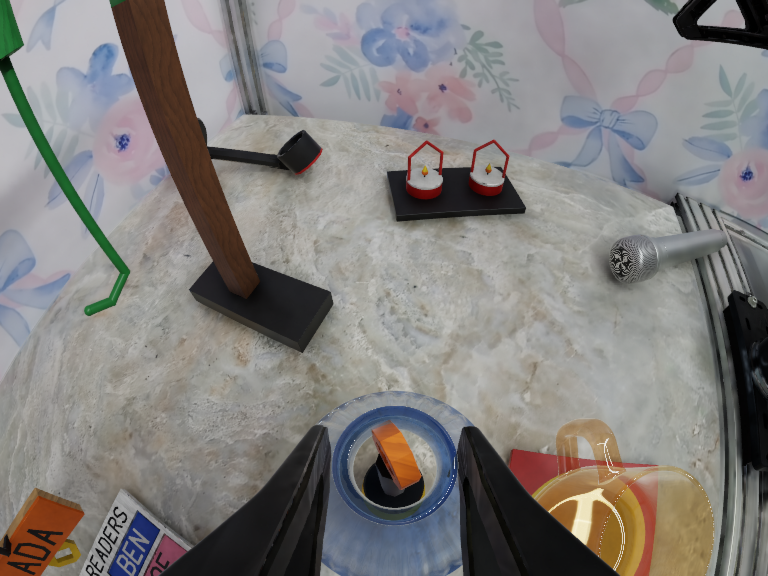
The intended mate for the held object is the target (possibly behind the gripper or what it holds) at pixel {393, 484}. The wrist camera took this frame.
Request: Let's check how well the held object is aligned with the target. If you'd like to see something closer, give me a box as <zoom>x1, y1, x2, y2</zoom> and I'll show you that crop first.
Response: <zoom>230, 216, 590, 576</zoom>
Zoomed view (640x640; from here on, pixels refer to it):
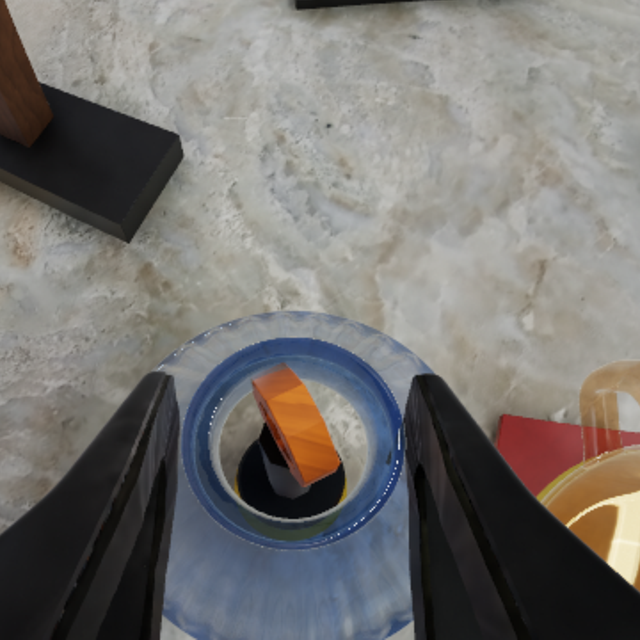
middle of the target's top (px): (291, 477)
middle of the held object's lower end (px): (291, 483)
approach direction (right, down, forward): [0.02, 0.61, 0.79]
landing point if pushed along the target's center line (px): (291, 486)

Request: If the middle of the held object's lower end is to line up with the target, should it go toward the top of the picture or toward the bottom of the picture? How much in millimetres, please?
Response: 2 mm up

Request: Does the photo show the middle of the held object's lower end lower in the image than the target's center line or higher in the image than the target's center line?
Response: lower
